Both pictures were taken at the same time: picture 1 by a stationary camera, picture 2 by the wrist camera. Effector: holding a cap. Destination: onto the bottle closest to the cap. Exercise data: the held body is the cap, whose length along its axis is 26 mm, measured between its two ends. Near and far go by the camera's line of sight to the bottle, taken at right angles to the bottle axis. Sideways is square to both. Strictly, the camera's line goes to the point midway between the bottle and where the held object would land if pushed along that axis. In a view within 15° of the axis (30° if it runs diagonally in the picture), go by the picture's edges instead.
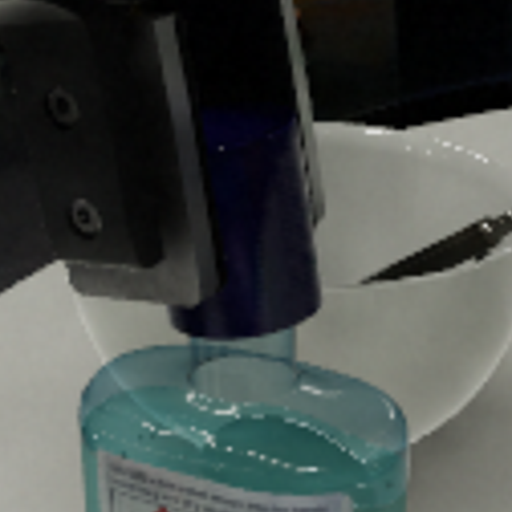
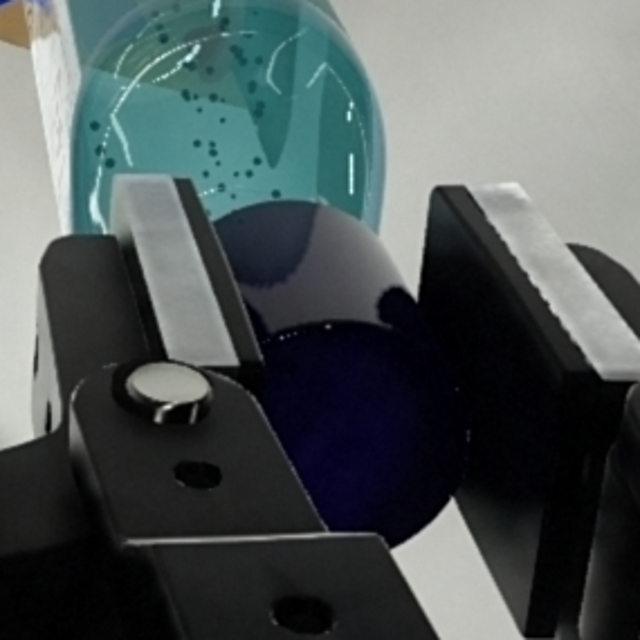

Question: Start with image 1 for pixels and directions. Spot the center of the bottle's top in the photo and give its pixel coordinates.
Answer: [245, 377]
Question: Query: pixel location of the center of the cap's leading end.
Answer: [246, 308]
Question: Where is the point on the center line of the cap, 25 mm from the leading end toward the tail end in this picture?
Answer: [213, 134]
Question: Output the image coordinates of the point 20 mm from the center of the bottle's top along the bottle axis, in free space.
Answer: [239, 241]
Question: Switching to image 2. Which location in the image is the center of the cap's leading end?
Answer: [279, 308]
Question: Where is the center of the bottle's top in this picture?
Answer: [241, 262]
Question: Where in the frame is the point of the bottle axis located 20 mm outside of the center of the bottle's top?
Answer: [277, 378]
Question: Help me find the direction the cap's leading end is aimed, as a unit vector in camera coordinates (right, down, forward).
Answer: [0.04, -0.42, 0.91]
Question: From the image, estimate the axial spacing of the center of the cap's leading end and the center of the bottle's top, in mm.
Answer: 9 mm
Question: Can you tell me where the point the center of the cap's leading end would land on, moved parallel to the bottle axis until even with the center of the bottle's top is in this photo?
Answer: [261, 257]
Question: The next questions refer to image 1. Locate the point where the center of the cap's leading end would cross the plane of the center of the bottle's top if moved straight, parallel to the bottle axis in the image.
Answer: [248, 370]
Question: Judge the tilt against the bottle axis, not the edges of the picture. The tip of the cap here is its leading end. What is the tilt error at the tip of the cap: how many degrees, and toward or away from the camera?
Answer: 1.6° toward the camera
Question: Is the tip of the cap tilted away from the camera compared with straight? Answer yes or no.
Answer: no
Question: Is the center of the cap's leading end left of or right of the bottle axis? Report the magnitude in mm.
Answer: Right, 1 mm
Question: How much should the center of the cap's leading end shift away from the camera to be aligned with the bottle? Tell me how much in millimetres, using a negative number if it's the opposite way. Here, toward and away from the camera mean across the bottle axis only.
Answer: -2
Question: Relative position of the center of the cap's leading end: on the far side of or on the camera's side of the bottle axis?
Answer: Far side
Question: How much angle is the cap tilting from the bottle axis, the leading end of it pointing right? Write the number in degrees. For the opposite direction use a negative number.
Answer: 6.8
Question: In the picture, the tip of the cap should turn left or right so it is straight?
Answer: left
